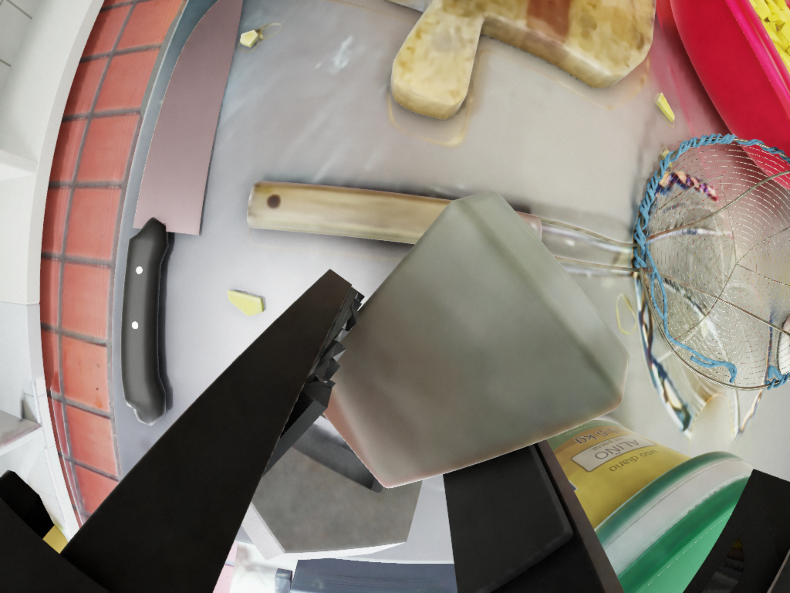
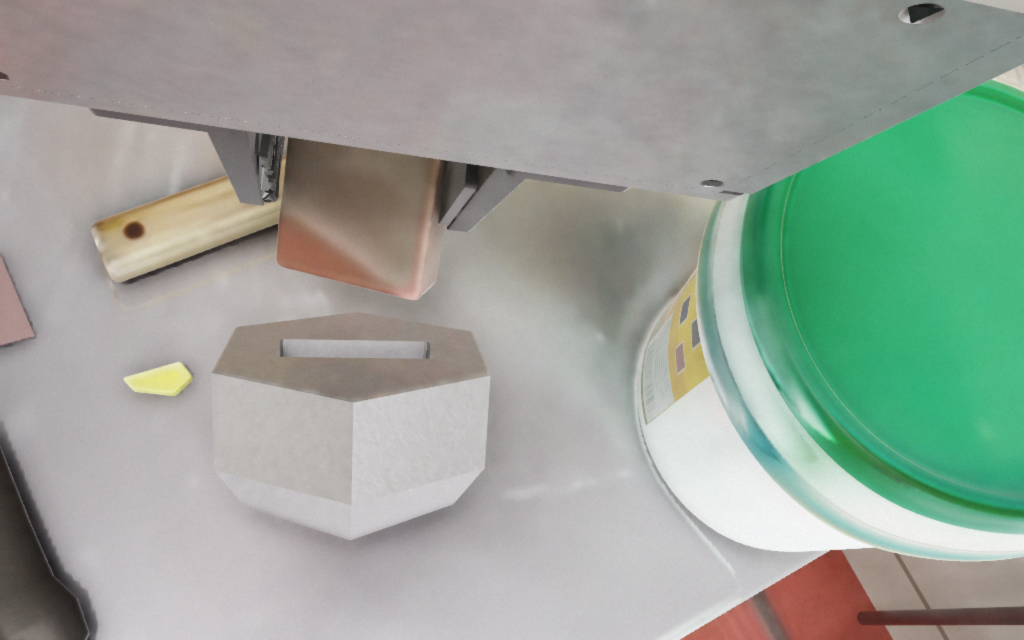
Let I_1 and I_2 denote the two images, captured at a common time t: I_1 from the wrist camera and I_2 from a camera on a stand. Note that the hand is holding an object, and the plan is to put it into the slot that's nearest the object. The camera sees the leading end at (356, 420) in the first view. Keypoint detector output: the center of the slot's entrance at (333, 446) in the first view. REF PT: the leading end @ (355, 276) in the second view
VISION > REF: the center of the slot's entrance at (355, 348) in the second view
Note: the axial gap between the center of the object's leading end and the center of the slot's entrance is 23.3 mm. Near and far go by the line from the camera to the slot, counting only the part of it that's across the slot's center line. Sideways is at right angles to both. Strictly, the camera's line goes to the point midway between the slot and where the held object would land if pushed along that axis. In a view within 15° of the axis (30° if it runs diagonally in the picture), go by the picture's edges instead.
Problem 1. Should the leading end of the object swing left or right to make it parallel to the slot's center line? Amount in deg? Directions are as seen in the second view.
Right, 5°

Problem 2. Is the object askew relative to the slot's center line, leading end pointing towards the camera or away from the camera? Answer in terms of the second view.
Away

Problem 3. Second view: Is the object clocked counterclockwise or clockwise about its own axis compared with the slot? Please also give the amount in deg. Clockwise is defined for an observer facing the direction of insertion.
Clockwise, 22°

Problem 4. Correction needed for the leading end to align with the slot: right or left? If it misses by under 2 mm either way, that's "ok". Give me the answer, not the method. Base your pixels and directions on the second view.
ok

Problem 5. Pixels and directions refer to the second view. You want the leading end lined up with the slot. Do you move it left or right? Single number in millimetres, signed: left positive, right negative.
-0.5

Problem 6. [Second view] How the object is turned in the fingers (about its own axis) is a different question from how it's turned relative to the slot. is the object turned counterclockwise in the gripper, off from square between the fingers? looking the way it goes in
no
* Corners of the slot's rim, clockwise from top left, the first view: (289, 396), (393, 456), (380, 494), (267, 432)
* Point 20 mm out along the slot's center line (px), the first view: (354, 424)
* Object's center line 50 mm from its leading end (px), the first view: (449, 360)
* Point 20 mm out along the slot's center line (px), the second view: (356, 287)
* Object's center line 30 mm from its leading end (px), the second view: (366, 182)
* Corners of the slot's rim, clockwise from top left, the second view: (280, 339), (429, 341), (433, 358), (274, 356)
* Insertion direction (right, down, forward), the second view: [-0.07, 0.96, 0.26]
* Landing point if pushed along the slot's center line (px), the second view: (354, 349)
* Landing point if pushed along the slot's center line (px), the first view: (331, 446)
